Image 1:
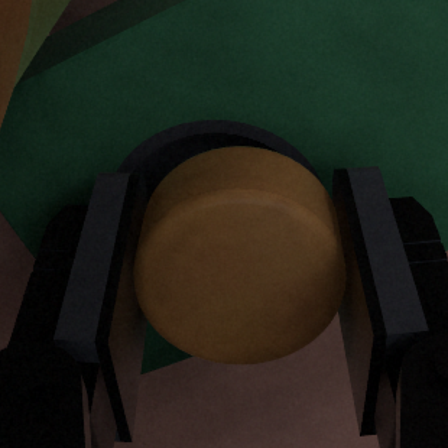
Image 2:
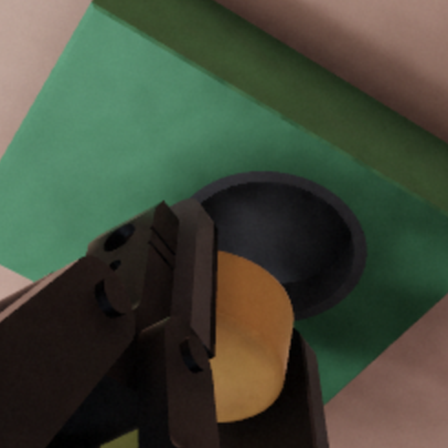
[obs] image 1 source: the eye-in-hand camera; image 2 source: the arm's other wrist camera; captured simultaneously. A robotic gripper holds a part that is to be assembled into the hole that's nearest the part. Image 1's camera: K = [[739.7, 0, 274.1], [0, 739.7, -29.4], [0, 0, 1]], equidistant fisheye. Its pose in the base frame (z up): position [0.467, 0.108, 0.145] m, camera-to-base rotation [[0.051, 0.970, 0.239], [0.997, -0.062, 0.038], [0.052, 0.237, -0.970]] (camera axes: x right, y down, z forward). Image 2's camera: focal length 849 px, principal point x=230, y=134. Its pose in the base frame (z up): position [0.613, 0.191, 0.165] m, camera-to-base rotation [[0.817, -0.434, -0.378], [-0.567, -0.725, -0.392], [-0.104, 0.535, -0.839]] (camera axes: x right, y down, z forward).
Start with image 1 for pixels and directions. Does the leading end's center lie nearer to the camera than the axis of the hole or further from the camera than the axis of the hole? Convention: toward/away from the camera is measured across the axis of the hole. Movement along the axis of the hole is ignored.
nearer

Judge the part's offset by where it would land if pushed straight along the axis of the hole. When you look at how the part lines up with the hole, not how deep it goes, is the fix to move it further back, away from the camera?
Yes

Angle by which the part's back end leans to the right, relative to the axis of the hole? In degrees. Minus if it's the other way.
-1

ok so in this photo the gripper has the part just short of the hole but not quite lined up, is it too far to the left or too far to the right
too far to the right

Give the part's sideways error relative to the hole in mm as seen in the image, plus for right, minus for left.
+4 mm

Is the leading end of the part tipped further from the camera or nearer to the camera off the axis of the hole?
further

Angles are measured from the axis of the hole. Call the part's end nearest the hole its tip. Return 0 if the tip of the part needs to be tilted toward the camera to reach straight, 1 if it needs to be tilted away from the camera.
0

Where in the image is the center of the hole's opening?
x=216, y=218

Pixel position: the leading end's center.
x=240, y=231

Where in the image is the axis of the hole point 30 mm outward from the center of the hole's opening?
x=213, y=324

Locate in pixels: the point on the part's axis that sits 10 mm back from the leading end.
x=240, y=263

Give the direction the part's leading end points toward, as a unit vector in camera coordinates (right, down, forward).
[-0.04, -0.16, 0.99]

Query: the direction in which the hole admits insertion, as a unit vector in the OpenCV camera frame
[-0.05, -0.24, 0.97]

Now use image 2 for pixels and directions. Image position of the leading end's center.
x=214, y=304

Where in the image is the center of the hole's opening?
x=267, y=251

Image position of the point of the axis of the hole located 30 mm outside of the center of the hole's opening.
x=256, y=360

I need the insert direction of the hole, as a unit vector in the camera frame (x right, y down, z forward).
[0.10, -0.53, 0.84]

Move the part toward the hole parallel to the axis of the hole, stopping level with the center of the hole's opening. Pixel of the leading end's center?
x=223, y=250

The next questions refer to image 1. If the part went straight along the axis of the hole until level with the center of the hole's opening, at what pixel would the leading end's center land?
x=239, y=181
